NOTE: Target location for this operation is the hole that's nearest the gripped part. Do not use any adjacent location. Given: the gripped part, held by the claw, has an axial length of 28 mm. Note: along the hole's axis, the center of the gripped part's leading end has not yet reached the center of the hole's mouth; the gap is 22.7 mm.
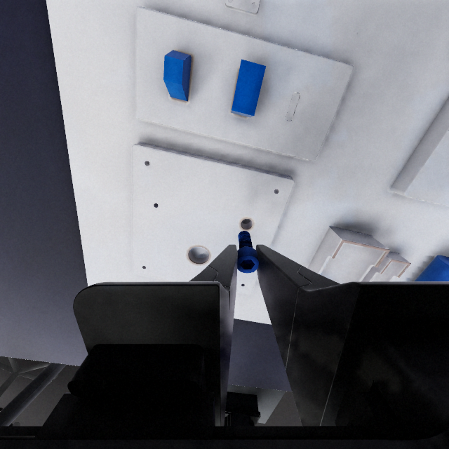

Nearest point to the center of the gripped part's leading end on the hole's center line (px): (249, 240)
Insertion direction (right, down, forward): [0.02, -0.46, 0.89]

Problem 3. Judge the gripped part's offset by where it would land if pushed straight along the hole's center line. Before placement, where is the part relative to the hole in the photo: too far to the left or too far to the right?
It's too far to the left.

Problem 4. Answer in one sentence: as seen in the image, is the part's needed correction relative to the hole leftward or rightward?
Its needed correction is rightward.
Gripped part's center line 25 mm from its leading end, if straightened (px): (247, 259)

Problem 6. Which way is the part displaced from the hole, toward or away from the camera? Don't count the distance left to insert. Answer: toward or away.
toward

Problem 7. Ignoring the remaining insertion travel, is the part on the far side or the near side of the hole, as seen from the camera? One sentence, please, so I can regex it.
It is on the near side.
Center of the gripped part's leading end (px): (244, 235)
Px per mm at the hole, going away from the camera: 1.2
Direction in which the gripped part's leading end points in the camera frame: [0.02, -0.50, 0.87]
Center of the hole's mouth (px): (246, 224)

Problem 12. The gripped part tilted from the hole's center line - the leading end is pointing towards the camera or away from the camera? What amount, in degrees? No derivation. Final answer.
Towards, 3°
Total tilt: 3°
